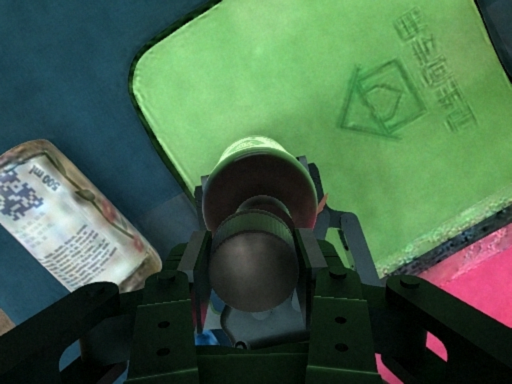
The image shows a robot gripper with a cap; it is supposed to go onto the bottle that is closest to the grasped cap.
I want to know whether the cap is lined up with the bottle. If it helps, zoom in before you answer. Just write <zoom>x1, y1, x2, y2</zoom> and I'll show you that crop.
<zoom>170, 180, 310, 320</zoom>
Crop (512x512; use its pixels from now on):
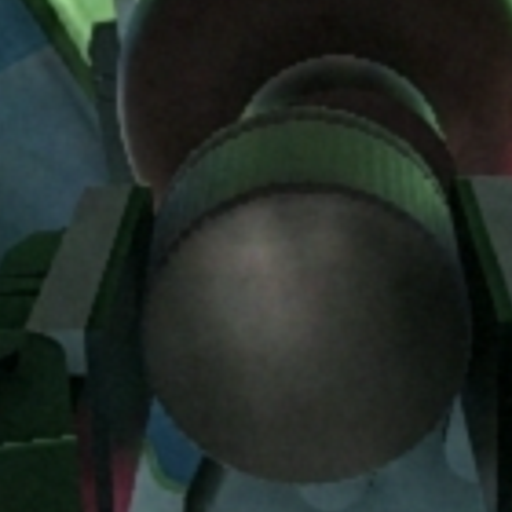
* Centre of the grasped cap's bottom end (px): (304, 245)
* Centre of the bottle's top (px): (345, 203)
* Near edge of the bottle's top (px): (333, 88)
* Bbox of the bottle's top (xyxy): [228, 89, 461, 314]
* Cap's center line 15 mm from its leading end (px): (305, 307)
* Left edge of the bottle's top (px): (227, 215)
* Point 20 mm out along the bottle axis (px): (353, 257)
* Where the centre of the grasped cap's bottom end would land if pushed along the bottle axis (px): (302, 207)
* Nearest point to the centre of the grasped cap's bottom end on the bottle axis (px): (350, 240)
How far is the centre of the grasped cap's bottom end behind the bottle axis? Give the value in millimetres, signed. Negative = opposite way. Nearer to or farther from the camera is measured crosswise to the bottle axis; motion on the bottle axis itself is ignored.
0
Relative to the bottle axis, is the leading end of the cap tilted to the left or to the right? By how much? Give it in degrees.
1.1° right
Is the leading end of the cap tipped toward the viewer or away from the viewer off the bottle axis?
Toward
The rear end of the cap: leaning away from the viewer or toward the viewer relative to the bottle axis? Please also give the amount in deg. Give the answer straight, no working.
5.9° away
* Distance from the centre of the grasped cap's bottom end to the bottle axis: 5 mm
